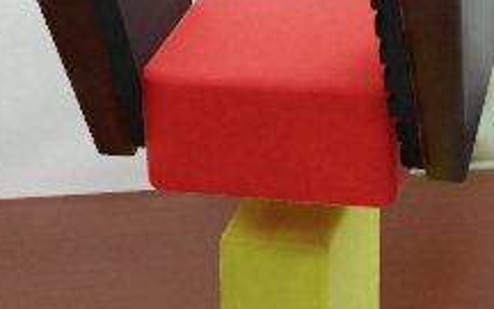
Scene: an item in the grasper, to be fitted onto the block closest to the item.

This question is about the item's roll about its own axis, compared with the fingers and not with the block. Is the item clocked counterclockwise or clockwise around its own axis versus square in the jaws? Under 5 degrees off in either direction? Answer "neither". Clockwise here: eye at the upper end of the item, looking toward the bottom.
neither
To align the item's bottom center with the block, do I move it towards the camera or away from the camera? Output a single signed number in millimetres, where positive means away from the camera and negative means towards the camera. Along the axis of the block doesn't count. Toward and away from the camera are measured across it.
2.5
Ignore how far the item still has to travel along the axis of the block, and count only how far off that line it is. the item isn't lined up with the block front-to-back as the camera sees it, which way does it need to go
back, away from the camera
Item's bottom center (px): [299, 148]
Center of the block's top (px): [301, 189]
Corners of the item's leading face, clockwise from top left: [214, 90], [447, 105], [393, 213], [143, 193]
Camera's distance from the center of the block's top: 31.7 cm
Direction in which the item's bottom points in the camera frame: [0.06, 0.86, 0.51]
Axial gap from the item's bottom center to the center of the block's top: 6.7 mm
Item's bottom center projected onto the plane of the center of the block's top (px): [300, 199]
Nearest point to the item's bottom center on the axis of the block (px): [300, 139]
